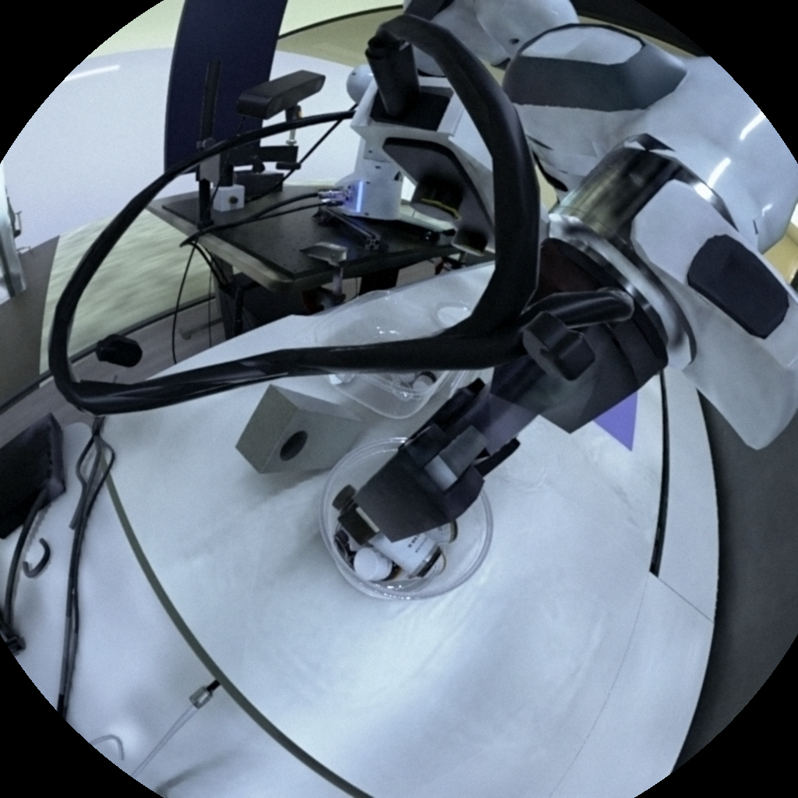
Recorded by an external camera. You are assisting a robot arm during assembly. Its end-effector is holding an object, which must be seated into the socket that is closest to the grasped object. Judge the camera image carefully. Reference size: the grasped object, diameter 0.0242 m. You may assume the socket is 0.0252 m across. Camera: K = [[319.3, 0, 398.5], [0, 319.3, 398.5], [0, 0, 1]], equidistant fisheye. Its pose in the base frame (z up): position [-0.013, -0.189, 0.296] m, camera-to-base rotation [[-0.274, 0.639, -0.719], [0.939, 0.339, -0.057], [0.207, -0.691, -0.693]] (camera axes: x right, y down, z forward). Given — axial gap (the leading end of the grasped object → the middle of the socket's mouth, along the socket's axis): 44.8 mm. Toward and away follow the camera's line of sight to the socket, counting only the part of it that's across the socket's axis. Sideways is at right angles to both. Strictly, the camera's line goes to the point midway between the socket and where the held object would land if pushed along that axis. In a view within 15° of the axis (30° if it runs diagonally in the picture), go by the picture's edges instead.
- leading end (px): [341, 495]
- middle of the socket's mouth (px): [293, 446]
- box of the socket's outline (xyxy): [279, 430, 307, 461]
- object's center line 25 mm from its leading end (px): [372, 520]
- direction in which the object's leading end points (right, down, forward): [-0.79, -0.53, 0.30]
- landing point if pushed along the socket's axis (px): [293, 453]
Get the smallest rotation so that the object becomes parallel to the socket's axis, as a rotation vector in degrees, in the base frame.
[0, 0, 0]
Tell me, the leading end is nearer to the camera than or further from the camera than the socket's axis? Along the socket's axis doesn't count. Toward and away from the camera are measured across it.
further
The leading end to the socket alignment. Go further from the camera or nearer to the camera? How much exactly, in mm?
6 mm nearer
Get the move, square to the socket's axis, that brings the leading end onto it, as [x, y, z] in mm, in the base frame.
[-1.2, 0.4, 7.0]
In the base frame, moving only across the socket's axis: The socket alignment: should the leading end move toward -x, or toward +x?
-x
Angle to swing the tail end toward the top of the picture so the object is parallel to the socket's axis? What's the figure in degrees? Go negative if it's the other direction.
0
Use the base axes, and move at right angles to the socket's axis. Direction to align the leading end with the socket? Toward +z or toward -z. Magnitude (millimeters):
7 mm +z
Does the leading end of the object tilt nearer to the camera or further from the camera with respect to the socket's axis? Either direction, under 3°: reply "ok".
ok
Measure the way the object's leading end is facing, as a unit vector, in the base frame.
[-0.34, -0.94, -0.01]
